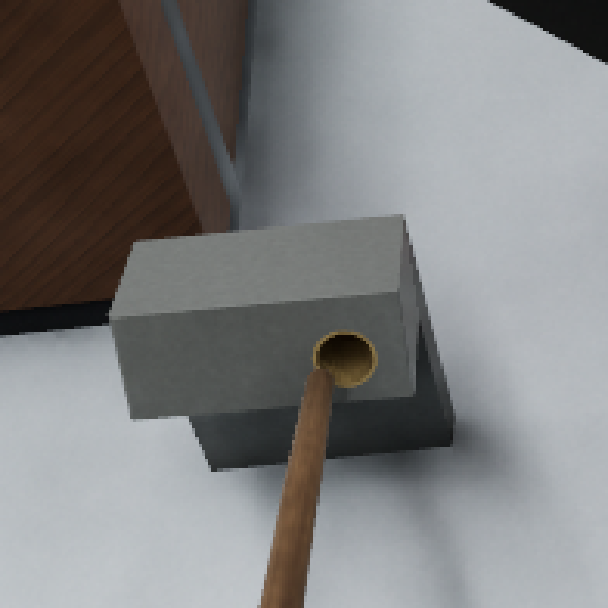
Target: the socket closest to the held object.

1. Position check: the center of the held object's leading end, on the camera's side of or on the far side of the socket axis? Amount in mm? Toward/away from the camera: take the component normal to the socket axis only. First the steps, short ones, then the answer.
Leading end at (320, 378), socket at (345, 358)
Gap along the axis ≈ 1.2 mm
Pushed straight in, it lands at (321, 375)
Its miss has a component of 19.1 px away from the camera
Scale that way ≈ 5.68 px/mm
Offset = 19.1 / 5.68 = 3.4 mm
Answer: Far side, 3.4 mm
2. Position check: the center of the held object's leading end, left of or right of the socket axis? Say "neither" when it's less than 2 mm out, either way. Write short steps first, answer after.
Leading end at (320, 378), socket at (345, 358)
Gap along the axis ≈ 1.2 mm
Pushed straight in, it lands at (321, 375)
Its miss has a component of 21.6 px left
Scale that way ≈ 6.58 px/mm
Offset = 21.6 / 6.58 = 3.3 mm
Answer: Left
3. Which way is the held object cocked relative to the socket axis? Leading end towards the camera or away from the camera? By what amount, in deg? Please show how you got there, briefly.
Leading end at (320, 378)
50 mm back along its center line: (289, 560)
If it were straight, that would be at (292, 576)
The difference has a component of 15.2 px towards the camera
At about 6.36 px/mm, that's 15.2 / 6.36 = 2.4 mm
Its back end leans asin(2.4 / 50) = 3° that way, so its leading end points away from the camera
Answer: Away, 3°
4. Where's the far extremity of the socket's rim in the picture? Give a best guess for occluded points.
(341, 383)
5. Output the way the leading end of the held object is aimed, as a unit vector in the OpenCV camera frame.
[0.11, -0.40, 0.91]
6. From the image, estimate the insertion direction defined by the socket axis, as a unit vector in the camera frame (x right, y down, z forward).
[0.10, -0.45, 0.89]
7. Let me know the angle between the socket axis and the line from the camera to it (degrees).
30°
